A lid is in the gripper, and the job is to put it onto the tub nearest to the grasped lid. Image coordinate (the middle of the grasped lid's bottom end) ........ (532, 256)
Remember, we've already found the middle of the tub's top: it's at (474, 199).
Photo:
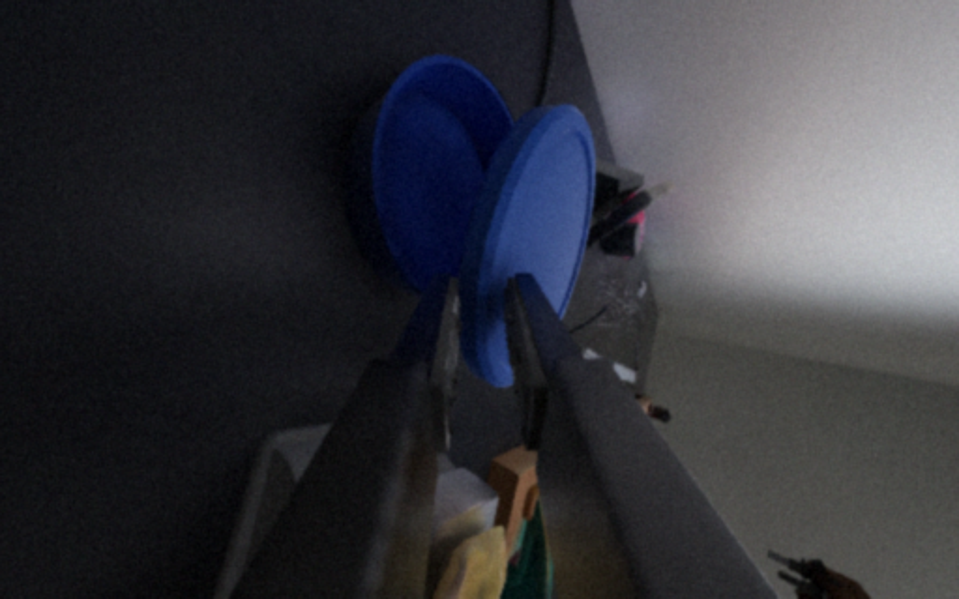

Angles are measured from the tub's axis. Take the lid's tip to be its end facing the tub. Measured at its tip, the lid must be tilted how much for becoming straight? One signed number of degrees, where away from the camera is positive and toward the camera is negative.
+5°
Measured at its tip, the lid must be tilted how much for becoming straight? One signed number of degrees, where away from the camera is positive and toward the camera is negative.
+5°
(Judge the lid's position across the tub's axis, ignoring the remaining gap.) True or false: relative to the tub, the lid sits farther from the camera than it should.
True
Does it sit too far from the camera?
Yes.
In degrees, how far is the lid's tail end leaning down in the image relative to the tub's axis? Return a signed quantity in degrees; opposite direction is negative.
8
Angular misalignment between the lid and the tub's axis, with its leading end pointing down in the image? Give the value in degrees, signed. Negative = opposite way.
-8
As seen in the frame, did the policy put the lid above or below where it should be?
Below
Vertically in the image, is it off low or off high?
Low
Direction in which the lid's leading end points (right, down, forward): [-0.83, -0.27, 0.48]
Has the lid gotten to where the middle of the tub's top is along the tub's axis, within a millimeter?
No
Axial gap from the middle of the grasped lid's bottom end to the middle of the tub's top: 25 mm
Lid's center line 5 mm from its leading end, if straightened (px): (544, 257)
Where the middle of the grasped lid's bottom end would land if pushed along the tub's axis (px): (481, 253)
